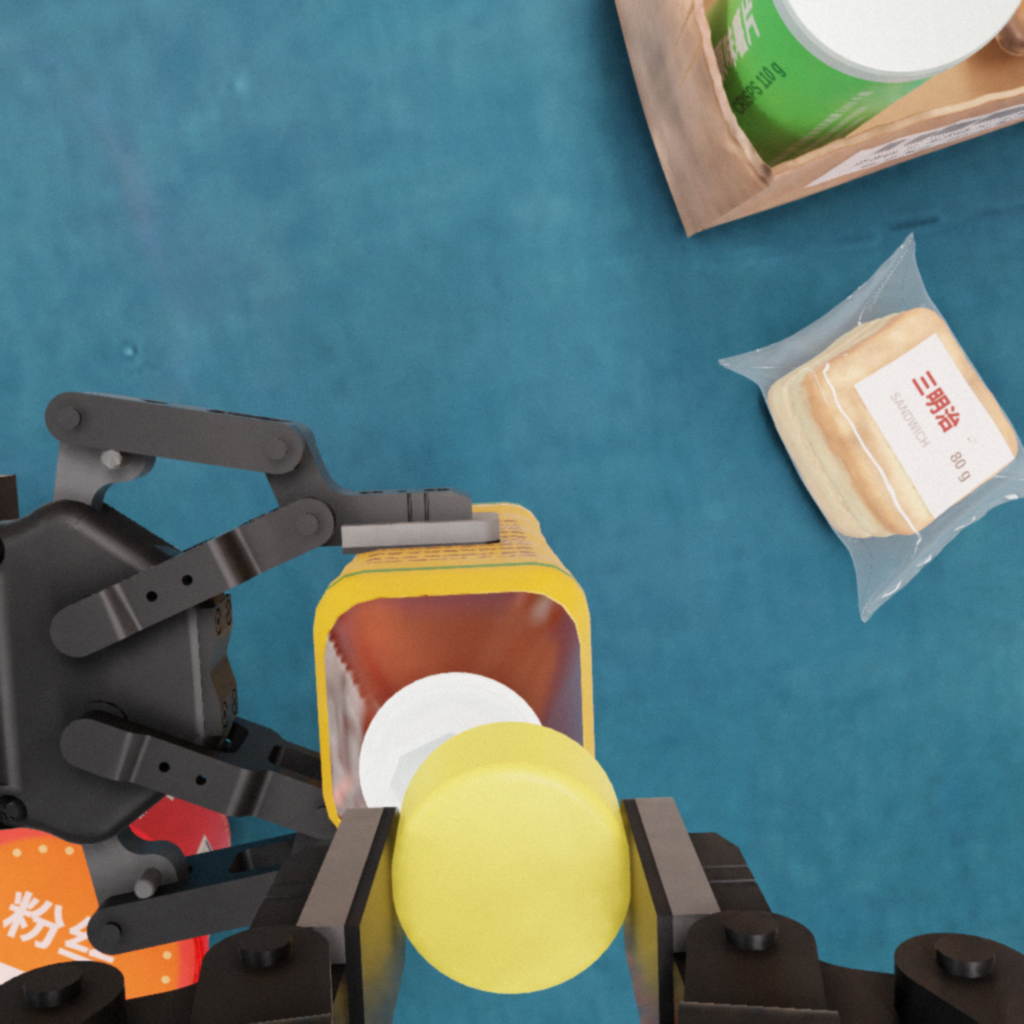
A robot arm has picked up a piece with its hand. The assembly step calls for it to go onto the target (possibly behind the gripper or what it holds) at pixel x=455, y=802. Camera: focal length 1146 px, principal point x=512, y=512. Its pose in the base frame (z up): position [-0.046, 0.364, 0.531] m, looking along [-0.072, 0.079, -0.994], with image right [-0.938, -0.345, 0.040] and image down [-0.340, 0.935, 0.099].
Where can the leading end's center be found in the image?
x=510, y=828
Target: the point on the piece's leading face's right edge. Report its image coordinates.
x=620, y=824
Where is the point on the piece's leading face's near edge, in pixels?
x=506, y=720
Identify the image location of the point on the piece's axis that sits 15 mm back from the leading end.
x=511, y=875
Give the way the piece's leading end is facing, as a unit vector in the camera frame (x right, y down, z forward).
[-0.02, -0.13, 0.99]
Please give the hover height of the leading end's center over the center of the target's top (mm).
19 mm
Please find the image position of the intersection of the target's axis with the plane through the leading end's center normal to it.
x=453, y=851
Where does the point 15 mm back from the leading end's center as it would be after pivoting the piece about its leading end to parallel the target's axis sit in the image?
x=514, y=872
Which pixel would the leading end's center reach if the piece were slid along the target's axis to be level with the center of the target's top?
x=505, y=782
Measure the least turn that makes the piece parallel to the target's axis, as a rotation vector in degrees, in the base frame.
[2, -1, 0]
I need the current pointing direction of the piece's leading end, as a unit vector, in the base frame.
[-0.01, -0.03, -1.00]
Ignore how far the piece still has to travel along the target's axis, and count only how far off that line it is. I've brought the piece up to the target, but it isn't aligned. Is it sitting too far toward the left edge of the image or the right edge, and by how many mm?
The right edge, 8 mm
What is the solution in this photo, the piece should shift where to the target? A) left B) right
A
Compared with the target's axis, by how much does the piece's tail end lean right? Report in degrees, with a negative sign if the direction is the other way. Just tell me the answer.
-1
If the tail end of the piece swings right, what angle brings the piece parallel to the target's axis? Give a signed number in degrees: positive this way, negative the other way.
1
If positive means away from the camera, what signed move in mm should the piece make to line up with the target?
+3 mm
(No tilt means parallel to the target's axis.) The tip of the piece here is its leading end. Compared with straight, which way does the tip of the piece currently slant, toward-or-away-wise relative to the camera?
Toward the camera
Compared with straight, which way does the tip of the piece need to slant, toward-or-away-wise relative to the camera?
Away from the camera
